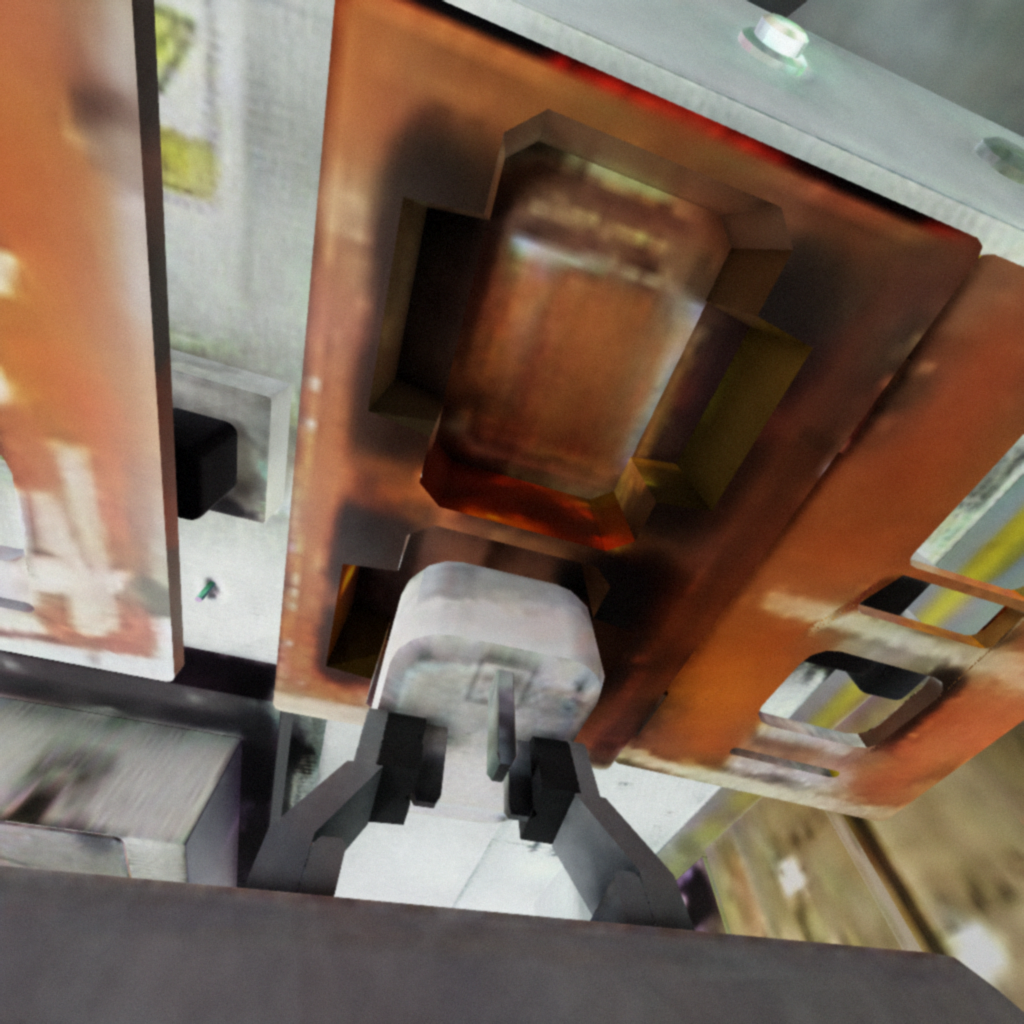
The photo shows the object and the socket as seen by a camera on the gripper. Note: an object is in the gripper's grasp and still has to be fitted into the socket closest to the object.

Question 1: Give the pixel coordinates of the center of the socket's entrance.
[477, 649]

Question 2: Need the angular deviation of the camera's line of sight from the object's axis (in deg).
48

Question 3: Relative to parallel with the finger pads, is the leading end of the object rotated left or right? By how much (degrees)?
0°

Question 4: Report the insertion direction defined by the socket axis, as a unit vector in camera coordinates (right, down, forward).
[-0.01, -0.50, 0.86]

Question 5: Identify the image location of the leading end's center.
[475, 660]

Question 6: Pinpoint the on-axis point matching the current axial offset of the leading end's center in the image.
[477, 652]

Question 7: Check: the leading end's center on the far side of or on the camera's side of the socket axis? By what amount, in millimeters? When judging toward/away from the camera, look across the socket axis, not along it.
3.4 mm to the far side

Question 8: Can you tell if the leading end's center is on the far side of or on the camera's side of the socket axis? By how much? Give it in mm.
3.4 mm to the far side

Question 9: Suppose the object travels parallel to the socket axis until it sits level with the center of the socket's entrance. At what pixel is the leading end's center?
[475, 657]

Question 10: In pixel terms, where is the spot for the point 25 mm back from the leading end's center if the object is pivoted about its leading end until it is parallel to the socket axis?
[469, 730]

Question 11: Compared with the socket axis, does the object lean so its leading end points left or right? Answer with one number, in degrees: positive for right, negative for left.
-1

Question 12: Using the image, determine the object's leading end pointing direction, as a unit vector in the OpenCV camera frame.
[-0.02, -0.50, 0.86]

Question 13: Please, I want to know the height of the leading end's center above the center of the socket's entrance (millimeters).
1.2
